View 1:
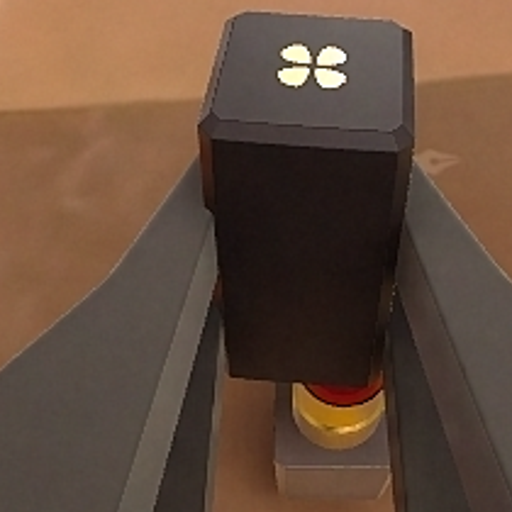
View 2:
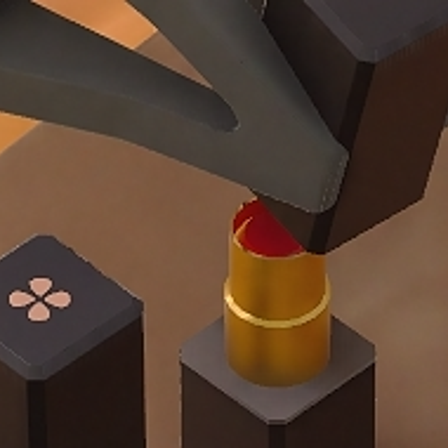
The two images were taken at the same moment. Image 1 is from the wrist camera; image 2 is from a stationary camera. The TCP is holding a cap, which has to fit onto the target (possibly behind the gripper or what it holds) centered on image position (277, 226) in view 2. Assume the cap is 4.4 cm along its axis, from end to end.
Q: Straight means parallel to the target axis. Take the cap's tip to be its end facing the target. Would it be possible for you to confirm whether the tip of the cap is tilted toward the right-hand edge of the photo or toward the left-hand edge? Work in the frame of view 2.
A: It is tilted toward the left-hand edge.
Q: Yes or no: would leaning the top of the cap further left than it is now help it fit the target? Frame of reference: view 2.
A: yes
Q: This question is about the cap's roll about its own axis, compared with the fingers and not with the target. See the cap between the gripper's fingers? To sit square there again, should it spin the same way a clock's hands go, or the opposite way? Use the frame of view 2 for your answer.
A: It should spin the opposite way to a clock's hands, by 5°.
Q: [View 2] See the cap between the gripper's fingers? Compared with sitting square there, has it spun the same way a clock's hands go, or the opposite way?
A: It has spun the same way as a clock's hands, by 5°.
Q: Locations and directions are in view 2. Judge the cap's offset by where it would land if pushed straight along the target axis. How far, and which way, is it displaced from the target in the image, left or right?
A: 6 mm right
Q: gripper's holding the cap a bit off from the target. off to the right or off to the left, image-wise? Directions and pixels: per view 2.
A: to the right
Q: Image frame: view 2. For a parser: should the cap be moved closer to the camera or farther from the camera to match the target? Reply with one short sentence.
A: It should be moved closer to the camera.
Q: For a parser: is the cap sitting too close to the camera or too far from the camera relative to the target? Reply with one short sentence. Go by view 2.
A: It is too far from the camera.
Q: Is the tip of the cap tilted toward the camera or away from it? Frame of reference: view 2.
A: away
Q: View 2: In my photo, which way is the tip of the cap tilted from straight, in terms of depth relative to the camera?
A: Away from the camera
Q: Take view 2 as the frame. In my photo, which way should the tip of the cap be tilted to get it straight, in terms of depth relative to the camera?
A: Toward the camera
